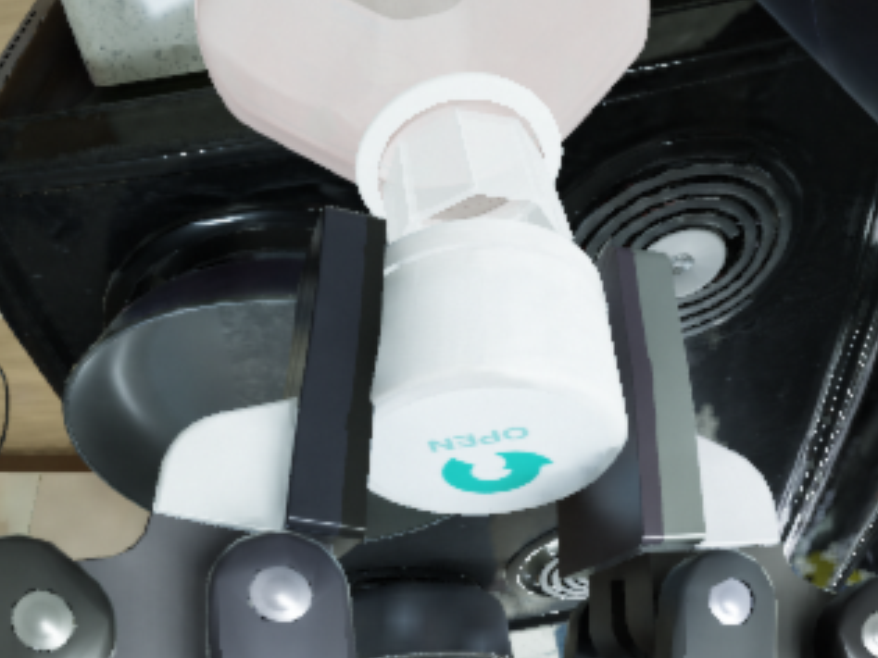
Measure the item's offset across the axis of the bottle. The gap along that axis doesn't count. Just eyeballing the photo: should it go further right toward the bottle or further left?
It should go further right.

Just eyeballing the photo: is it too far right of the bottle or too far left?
It's too far left.

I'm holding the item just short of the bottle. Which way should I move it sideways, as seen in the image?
Right.

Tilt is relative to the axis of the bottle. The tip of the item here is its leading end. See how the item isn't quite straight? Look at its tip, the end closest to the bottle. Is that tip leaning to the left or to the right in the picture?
Right

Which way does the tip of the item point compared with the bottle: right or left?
Right

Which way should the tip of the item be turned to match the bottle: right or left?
Left

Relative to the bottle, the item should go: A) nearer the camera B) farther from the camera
B

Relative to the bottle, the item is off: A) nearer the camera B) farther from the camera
A
